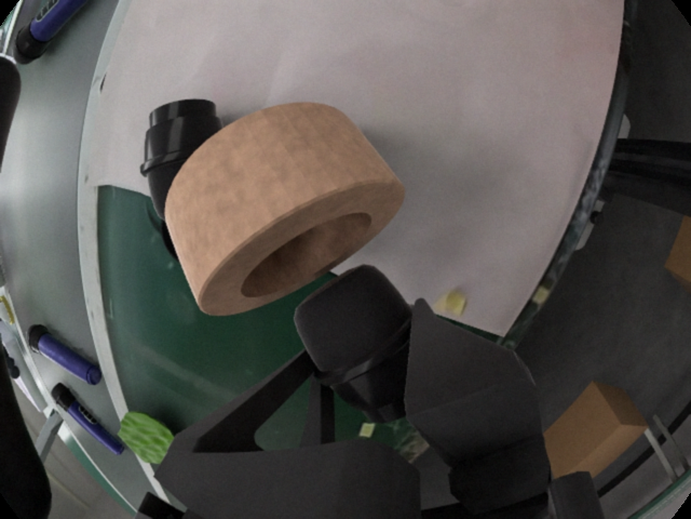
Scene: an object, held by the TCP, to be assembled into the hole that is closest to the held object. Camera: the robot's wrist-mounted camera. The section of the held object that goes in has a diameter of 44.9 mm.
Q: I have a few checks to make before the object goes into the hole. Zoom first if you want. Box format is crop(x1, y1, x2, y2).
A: crop(140, 170, 460, 490)
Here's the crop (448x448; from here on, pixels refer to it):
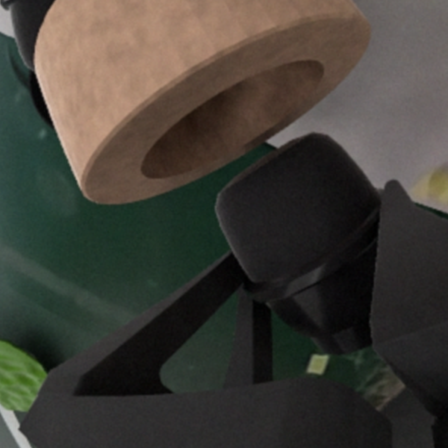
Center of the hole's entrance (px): (235,124)
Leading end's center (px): (261,157)
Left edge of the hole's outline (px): (148,178)
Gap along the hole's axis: 6.7 mm
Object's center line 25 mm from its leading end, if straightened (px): (307,230)
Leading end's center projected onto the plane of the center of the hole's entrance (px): (250,138)
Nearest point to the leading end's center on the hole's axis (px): (249,148)
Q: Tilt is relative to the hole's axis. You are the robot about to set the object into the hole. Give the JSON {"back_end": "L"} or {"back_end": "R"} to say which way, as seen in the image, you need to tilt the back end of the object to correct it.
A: {"back_end": "L"}
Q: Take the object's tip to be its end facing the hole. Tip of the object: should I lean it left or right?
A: Right.
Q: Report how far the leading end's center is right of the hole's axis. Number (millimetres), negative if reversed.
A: +1.4
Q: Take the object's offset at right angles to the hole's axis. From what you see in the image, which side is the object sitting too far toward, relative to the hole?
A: The right
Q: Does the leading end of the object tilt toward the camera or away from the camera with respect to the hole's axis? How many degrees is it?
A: 9° toward
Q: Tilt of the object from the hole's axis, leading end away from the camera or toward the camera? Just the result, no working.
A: Toward
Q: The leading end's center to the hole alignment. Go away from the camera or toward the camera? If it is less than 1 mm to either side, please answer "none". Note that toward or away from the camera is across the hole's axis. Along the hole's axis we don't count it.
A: Toward
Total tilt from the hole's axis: 9°
